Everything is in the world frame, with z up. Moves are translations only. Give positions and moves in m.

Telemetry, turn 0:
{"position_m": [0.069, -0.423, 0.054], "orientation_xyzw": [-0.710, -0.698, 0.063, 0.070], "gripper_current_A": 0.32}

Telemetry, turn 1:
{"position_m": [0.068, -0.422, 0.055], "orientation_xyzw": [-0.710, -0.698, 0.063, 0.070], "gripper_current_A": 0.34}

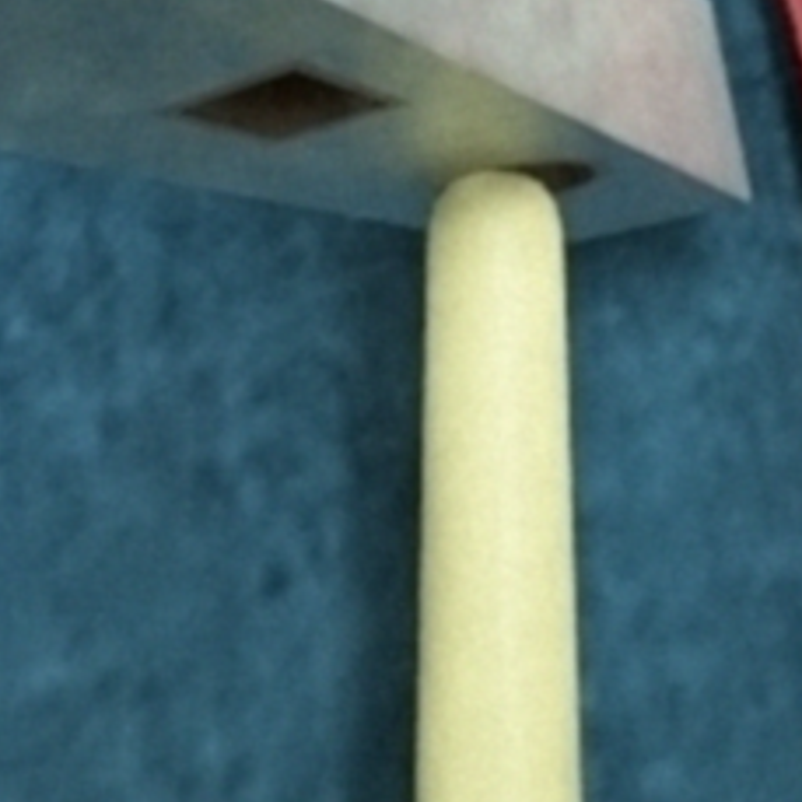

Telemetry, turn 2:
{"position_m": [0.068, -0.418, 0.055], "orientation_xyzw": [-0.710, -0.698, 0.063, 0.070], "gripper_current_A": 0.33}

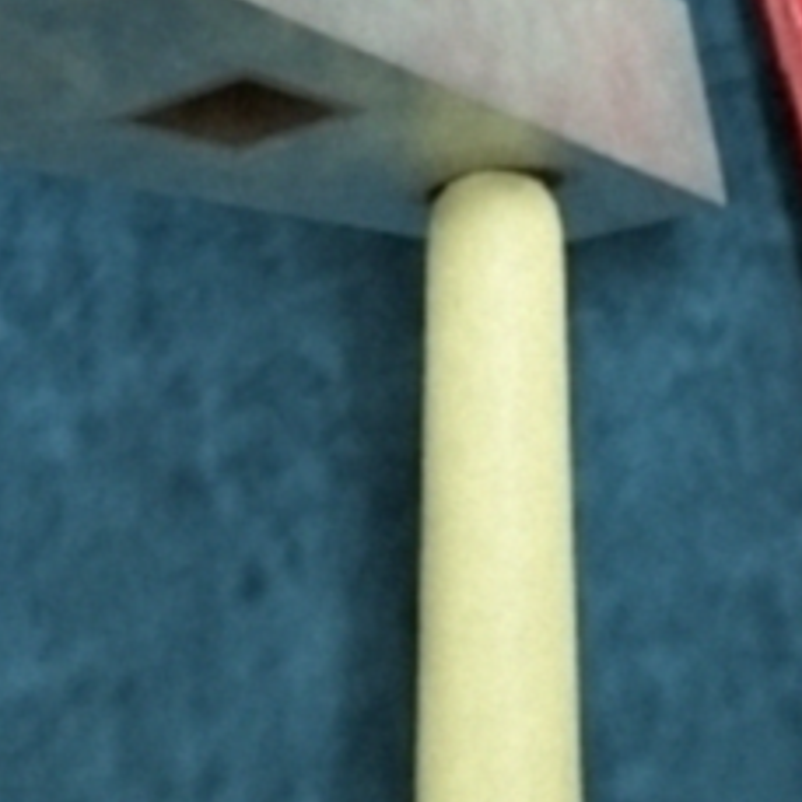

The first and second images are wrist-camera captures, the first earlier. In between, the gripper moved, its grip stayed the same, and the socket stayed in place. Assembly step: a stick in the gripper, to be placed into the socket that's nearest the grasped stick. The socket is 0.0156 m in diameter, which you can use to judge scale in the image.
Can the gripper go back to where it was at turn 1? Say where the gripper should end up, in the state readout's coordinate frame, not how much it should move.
[0.068, -0.422, 0.055]
